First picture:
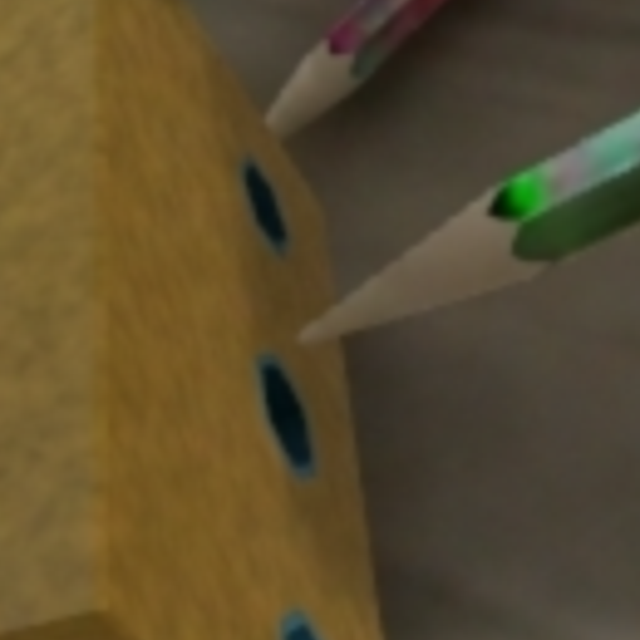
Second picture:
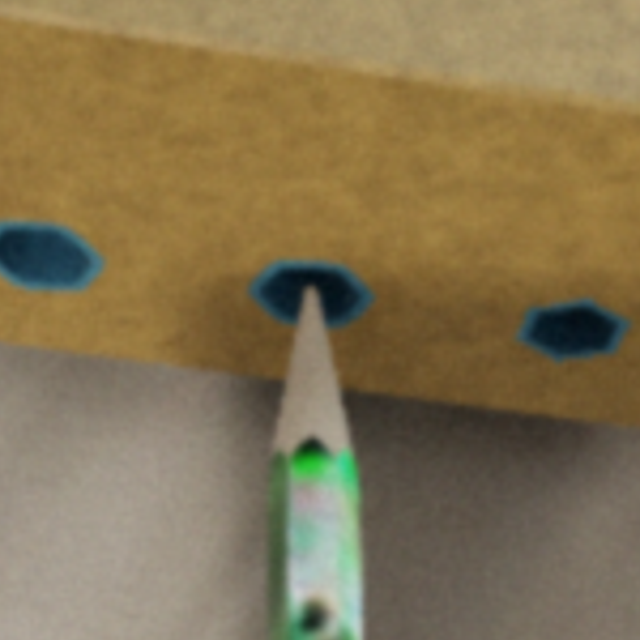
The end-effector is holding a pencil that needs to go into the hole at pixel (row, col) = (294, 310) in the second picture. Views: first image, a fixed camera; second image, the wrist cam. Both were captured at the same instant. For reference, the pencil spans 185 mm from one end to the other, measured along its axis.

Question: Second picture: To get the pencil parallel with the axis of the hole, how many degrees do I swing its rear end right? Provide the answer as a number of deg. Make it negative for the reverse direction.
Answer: -5

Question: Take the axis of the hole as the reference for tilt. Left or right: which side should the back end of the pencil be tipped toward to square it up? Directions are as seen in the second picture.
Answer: Left

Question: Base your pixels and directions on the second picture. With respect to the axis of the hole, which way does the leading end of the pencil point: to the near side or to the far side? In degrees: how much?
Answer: 9° to the far side

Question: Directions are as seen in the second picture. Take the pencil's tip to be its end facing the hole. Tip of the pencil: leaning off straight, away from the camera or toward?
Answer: Away

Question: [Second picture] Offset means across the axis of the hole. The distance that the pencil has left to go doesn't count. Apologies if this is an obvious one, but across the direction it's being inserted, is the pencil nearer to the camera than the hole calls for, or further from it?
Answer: nearer
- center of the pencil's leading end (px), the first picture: [300, 340]
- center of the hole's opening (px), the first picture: [286, 415]
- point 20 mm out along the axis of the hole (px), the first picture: [526, 347]
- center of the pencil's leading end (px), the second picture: [310, 290]
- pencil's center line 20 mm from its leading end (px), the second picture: [312, 481]
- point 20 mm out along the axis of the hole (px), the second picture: [292, 489]
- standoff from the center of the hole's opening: 5 mm
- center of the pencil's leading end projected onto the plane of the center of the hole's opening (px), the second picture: [315, 237]
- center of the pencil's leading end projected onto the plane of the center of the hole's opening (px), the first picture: [239, 359]
